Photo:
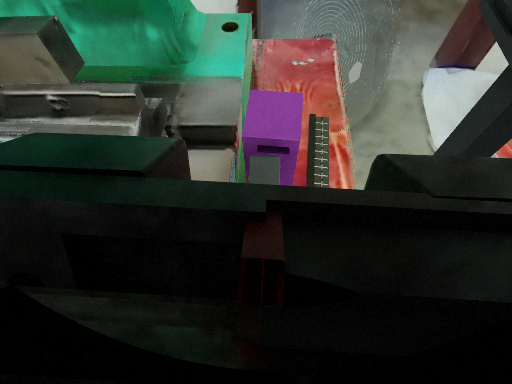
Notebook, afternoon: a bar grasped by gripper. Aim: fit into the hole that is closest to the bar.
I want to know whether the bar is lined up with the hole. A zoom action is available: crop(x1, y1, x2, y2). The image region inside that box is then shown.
crop(220, 110, 320, 210)
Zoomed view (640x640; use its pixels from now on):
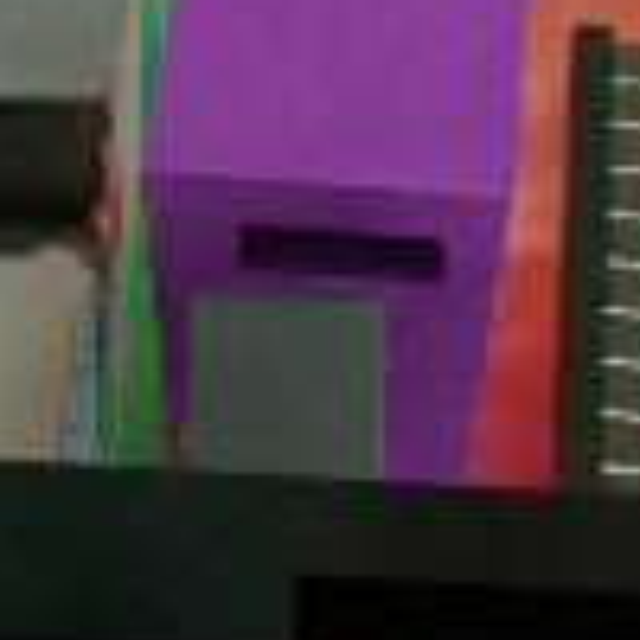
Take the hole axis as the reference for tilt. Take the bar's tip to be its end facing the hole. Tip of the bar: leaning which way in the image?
Left
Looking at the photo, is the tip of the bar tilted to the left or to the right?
To the left.
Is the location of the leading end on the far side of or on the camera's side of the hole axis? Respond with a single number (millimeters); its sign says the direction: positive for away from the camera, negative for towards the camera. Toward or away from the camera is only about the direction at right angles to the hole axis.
-4
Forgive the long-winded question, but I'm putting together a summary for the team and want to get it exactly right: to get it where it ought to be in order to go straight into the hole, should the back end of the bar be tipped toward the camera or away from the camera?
Toward
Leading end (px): (288, 289)
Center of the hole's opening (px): (338, 254)
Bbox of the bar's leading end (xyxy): [191, 280, 386, 298]
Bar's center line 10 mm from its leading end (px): (284, 398)
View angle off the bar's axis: 68 degrees
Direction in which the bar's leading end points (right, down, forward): [0.04, -0.97, 0.26]
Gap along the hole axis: 7 mm
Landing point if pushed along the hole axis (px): (297, 222)
